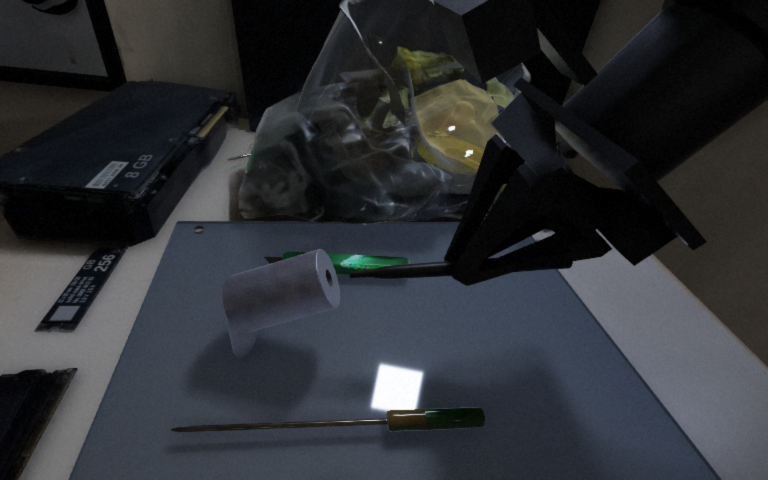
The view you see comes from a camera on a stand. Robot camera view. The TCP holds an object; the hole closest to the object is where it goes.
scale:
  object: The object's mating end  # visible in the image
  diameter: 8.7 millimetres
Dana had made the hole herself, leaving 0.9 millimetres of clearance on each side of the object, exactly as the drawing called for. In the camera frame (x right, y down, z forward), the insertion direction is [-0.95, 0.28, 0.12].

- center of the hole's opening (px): (329, 278)
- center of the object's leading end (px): (349, 275)
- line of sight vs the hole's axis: 74°
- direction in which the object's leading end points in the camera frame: [-0.99, 0.05, -0.10]
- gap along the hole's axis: 12.8 mm
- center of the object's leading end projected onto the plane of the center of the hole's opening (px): (329, 280)
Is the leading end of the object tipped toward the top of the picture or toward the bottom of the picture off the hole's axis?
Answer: up
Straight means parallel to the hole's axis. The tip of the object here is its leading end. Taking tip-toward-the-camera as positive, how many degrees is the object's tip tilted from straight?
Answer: 13 degrees
